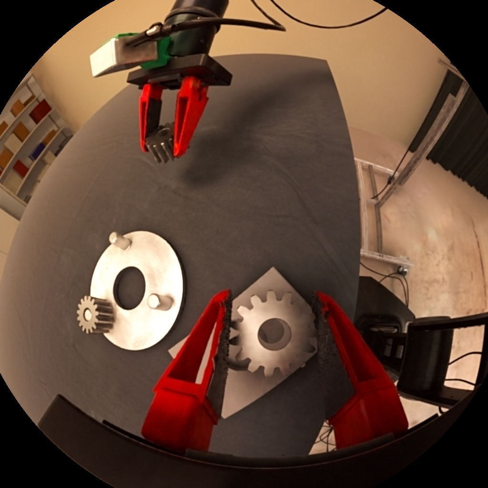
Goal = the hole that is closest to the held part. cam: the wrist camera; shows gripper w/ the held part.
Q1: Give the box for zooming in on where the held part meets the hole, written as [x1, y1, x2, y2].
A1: [160, 230, 360, 430]
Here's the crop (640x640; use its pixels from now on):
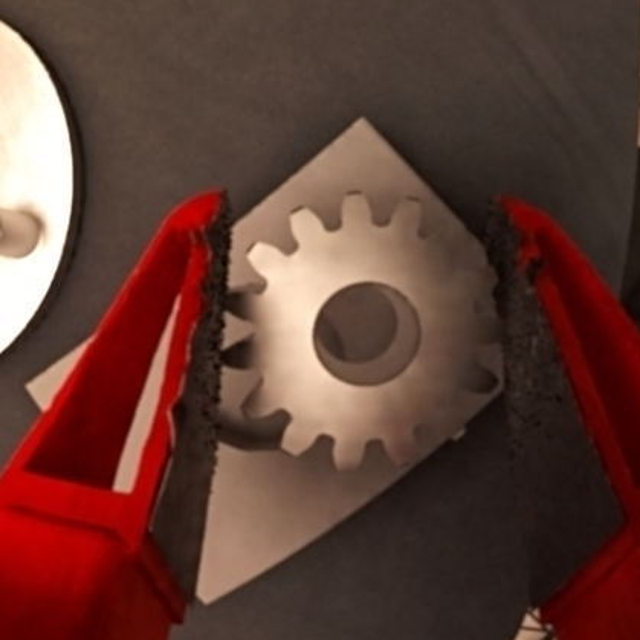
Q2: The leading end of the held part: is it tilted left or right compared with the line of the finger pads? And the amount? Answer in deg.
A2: 1 degree right
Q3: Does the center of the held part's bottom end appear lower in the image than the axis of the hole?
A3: no
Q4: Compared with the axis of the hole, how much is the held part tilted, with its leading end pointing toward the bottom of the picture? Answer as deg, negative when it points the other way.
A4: 1
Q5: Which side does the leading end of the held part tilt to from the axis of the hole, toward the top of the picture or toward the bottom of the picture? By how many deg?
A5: 1 degree down
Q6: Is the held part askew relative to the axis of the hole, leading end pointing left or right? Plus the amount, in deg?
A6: 1 degree left
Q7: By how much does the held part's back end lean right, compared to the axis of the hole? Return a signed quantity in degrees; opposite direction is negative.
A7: 1
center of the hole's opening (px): [256, 369]
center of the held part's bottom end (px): [357, 324]
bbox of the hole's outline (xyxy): [169, 283, 345, 451]
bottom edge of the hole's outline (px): [256, 452]
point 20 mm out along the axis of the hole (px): [245, 381]
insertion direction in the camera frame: [0.10, 0.37, 0.92]
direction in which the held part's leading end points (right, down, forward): [0.09, 0.39, 0.92]
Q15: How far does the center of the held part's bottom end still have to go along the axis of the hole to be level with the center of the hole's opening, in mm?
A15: Can't tell exactly from nearly end-on: probably 30 to 47 mm. A look from the side would help.
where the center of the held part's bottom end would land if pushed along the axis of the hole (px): [350, 311]
